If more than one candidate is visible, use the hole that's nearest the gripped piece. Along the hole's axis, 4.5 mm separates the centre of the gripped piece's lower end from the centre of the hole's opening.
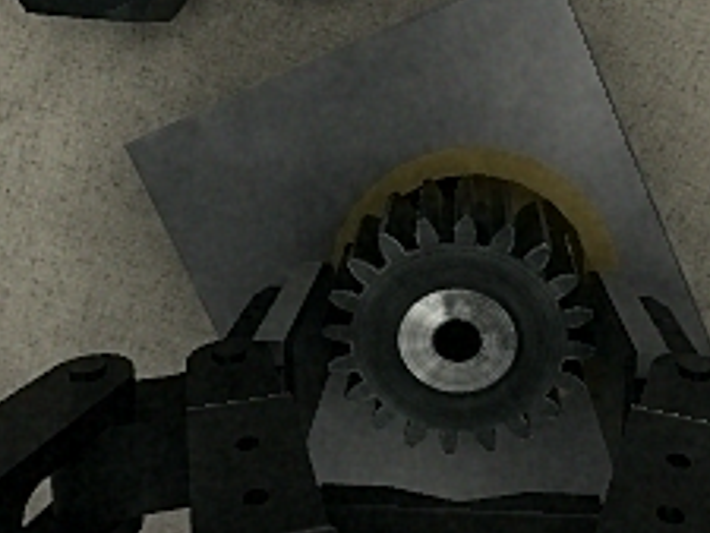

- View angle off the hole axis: 21°
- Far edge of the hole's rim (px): (472, 401)
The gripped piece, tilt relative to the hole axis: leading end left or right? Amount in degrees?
0°
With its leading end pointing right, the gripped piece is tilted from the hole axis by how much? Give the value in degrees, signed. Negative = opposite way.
0
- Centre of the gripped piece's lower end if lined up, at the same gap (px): (473, 298)
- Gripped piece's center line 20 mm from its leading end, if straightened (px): (457, 327)
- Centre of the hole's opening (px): (473, 290)
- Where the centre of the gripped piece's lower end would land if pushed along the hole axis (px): (458, 280)
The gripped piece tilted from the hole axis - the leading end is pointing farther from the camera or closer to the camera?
Closer
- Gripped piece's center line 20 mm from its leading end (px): (457, 341)
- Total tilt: 8°
